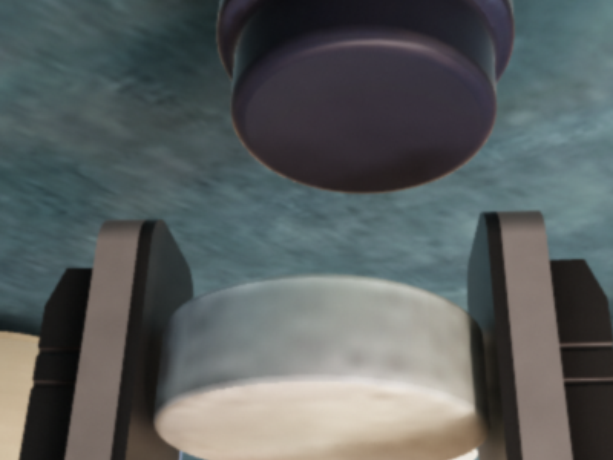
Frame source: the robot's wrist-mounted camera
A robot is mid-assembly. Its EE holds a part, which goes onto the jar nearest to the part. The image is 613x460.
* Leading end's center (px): [322, 343]
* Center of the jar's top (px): [361, 131]
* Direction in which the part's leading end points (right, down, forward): [0.02, -0.91, 0.42]
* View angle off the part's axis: 68°
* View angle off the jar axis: 55°
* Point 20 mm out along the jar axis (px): [358, 271]
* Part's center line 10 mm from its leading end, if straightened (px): [319, 420]
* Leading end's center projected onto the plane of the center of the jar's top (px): [330, 166]
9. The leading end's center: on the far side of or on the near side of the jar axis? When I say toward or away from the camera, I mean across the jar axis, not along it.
Far side
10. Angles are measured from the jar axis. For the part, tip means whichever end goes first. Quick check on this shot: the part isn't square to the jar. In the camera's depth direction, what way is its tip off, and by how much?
Away from the camera, 3°
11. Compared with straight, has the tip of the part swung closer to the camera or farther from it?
farther
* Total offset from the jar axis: 9.4 mm
